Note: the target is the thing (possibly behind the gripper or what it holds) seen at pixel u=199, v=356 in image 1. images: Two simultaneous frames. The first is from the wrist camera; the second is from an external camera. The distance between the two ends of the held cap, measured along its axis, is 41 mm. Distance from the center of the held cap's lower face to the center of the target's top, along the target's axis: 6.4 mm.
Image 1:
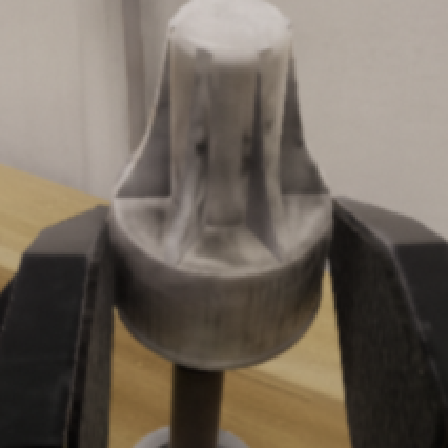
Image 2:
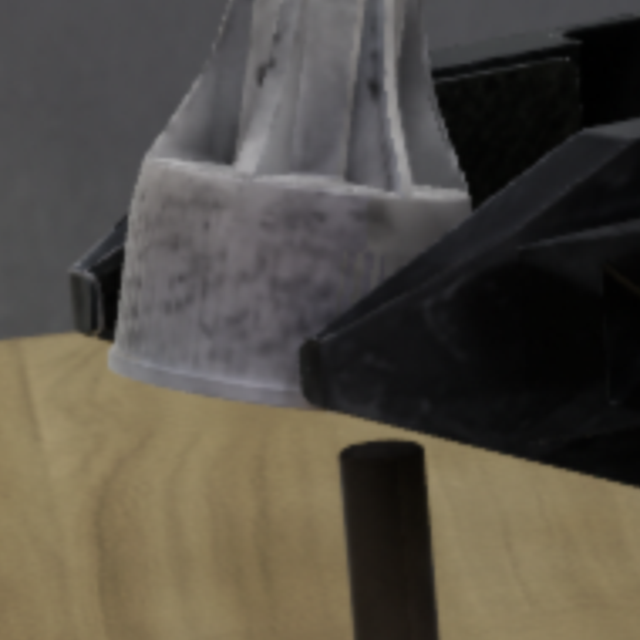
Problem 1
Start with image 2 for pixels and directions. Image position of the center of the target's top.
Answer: [381, 448]
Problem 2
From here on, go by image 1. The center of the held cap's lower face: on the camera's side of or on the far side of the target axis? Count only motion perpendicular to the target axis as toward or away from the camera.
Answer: Far side
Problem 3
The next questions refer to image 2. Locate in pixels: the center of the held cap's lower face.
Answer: [281, 387]
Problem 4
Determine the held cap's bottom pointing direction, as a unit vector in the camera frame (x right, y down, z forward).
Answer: [-0.11, 0.99, 0.12]
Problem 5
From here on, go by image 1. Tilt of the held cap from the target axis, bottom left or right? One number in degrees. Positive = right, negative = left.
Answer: 1
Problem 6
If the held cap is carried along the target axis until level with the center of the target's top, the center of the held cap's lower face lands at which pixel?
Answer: [214, 319]
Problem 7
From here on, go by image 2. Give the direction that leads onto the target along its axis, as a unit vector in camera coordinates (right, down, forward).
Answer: [0.11, 0.97, 0.21]
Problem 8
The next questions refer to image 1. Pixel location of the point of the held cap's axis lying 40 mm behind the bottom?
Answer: [230, 24]
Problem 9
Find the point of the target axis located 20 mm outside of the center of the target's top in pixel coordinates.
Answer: [208, 229]
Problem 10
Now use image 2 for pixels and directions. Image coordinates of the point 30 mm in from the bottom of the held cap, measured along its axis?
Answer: [326, 13]
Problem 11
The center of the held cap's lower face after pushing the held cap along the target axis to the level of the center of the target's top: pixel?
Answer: [288, 464]
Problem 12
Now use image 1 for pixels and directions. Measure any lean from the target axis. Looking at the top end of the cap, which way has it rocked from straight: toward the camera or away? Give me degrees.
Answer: Toward the camera, 14°
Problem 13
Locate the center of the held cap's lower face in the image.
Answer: [216, 283]
